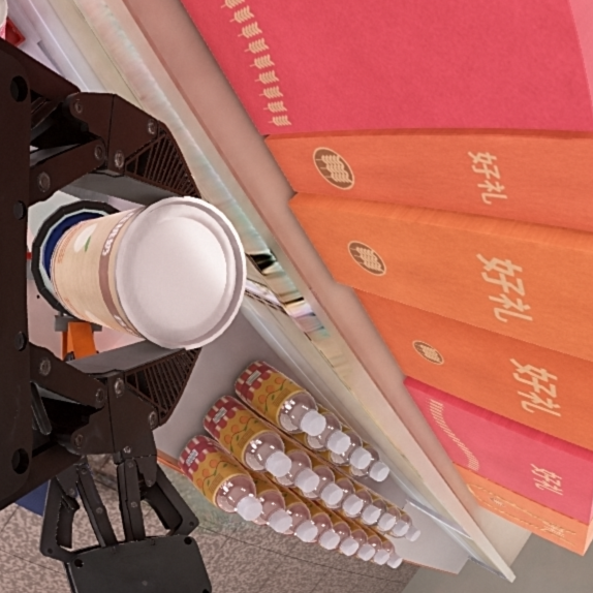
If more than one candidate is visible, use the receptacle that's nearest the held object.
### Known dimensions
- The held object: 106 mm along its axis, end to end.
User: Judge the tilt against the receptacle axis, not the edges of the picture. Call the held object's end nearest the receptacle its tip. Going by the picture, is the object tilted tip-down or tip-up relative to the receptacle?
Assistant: tip-down

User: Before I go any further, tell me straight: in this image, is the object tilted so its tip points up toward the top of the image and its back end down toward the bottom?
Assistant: No

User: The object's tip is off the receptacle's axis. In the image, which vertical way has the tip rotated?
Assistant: Down

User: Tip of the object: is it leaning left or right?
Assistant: Left.

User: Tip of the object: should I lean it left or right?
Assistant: Right.
